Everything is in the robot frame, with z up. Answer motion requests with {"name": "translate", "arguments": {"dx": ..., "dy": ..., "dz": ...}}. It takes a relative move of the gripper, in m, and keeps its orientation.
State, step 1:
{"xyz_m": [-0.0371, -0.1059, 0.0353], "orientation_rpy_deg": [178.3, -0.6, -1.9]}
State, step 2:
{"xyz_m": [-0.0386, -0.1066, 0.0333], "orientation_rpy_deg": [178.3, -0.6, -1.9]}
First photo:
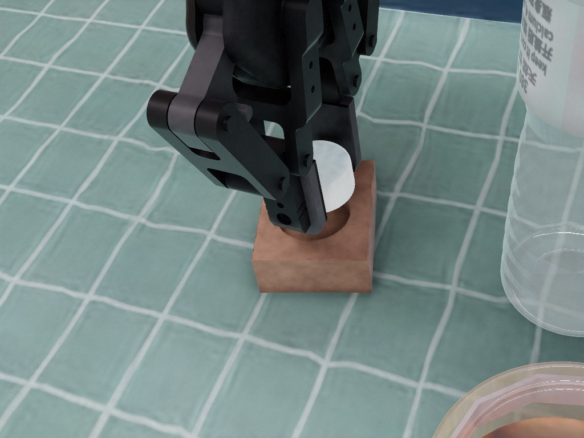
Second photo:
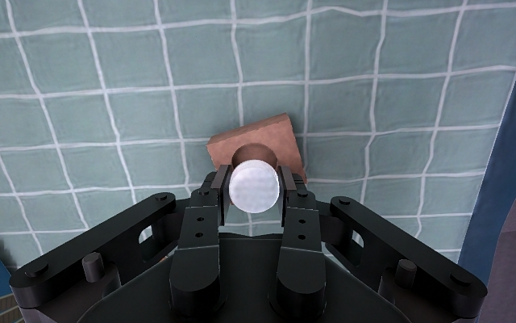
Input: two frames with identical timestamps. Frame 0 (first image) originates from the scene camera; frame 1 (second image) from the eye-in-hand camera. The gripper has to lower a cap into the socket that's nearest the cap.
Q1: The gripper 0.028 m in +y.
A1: {"name": "translate", "arguments": {"dx": 0.0000, "dy": 0.0280, "dz": 0.0000}}

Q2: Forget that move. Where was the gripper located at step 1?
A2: [-0.0371, -0.1059, 0.0353]

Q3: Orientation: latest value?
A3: [178.3, -0.6, -1.9]
